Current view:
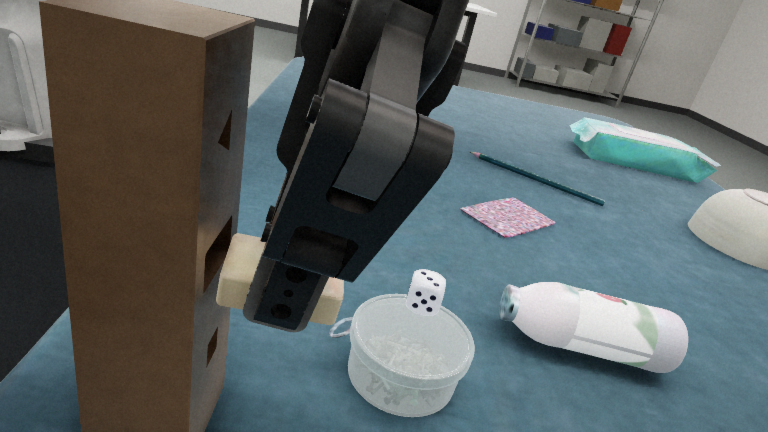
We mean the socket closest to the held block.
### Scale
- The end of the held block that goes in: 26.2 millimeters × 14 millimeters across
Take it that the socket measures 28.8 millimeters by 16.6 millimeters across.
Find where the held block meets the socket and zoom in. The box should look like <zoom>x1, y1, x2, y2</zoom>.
<zoom>130, 130, 380, 380</zoom>
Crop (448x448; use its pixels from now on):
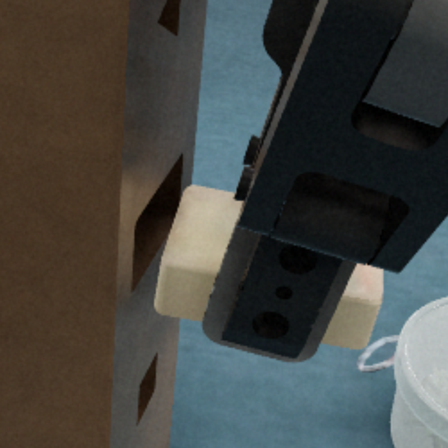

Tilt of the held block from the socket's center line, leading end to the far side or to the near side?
Near side

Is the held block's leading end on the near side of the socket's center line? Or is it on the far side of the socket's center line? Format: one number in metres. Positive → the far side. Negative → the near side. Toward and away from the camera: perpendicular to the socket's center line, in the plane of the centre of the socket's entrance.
0.0020

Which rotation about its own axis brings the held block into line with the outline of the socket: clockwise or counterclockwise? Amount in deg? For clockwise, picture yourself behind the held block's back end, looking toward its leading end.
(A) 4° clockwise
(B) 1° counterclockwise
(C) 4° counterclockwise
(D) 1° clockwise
A
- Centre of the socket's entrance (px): (158, 219)
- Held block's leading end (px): (167, 243)
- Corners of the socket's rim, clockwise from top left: (183, 150), (178, 216), (131, 295), (135, 222)
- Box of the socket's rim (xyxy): [131, 150, 183, 295]
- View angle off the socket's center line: 76°
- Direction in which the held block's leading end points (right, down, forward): [-0.96, -0.21, -0.17]
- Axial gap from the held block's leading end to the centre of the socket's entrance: 0.0024 m
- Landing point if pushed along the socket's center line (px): (155, 241)
